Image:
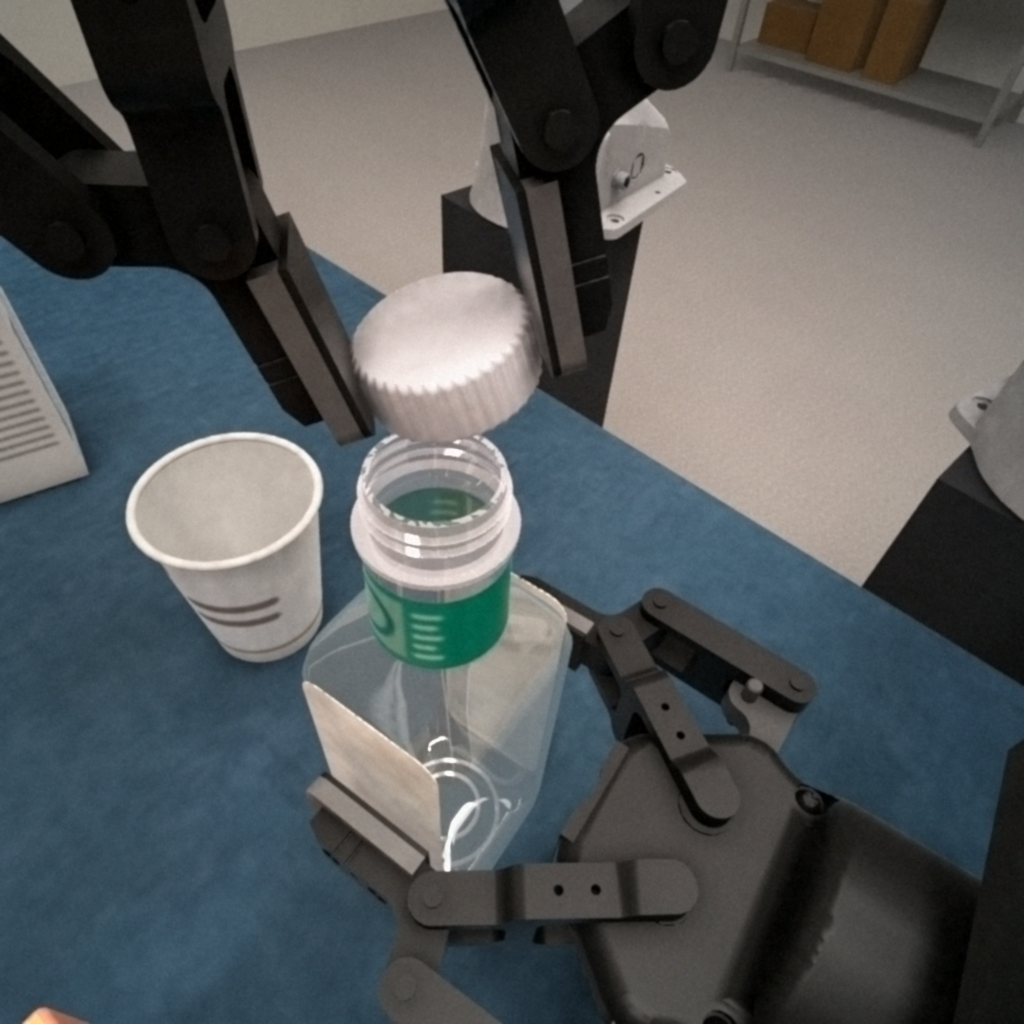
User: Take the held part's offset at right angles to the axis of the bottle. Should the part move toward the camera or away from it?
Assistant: toward
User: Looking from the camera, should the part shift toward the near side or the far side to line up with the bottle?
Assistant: Near side
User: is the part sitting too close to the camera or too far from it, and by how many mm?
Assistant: too far from the camera, 14.1 mm
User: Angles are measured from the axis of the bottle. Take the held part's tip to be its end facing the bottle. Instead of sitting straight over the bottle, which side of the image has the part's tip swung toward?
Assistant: Right
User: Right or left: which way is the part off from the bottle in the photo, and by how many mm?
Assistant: Right, 4.6 mm
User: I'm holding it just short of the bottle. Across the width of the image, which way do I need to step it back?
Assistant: To the left.
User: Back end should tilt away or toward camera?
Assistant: away
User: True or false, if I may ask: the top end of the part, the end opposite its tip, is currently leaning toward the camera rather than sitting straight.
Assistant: True
